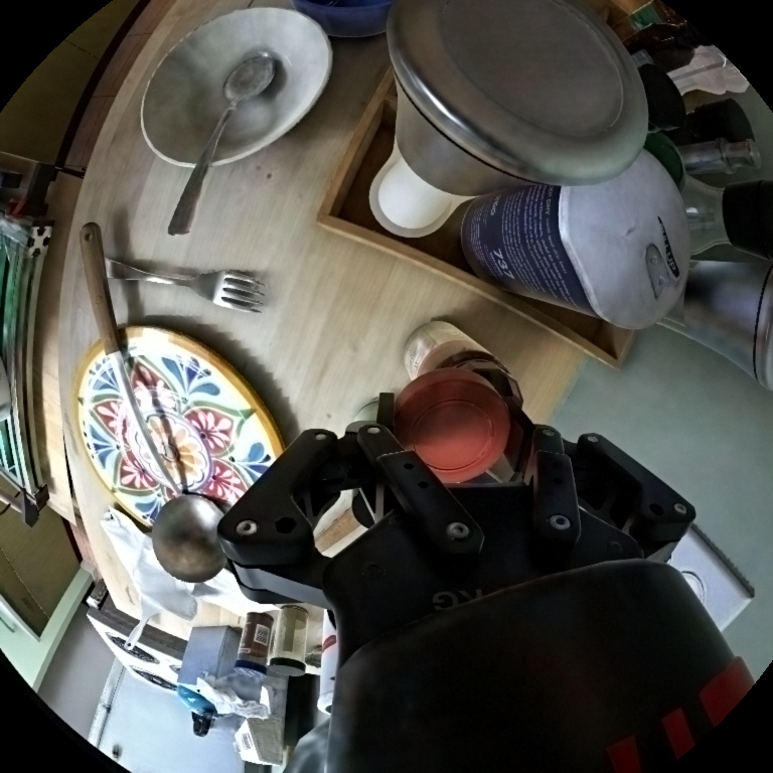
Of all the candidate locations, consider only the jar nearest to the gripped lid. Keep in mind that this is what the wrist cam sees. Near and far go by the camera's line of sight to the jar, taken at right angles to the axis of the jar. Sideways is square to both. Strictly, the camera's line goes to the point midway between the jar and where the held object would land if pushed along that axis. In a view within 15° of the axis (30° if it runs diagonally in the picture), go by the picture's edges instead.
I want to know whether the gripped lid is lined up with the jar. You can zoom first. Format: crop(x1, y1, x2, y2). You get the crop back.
crop(320, 280, 590, 550)
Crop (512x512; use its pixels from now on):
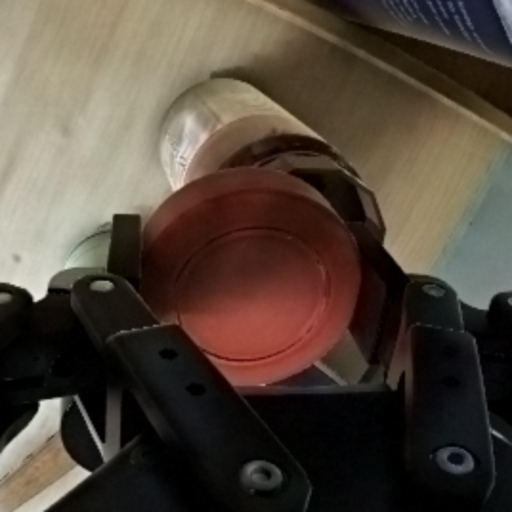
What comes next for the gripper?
Swing the gripped lid's rear end 4° to the right, pivoting on its leading end. Shift the gripped lid 17 mm to the right and 12 mm further from the camera. Then guide it straight on.
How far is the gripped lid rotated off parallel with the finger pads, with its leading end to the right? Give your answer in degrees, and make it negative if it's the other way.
-1
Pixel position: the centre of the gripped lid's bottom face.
(241, 268)
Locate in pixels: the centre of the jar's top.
(306, 251)
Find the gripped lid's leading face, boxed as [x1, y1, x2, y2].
[133, 166, 344, 354]
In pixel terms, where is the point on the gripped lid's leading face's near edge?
(185, 183)
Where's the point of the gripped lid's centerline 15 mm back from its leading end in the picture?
(251, 300)
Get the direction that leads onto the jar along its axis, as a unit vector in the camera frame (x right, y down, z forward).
[-0.07, -0.38, 0.92]
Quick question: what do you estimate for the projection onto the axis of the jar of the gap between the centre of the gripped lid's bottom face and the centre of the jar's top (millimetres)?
9 mm
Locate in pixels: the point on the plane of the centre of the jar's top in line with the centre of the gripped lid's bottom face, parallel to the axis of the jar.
(233, 252)
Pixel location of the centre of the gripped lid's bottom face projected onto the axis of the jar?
(317, 266)
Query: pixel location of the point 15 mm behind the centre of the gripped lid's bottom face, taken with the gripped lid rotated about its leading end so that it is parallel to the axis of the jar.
(256, 299)
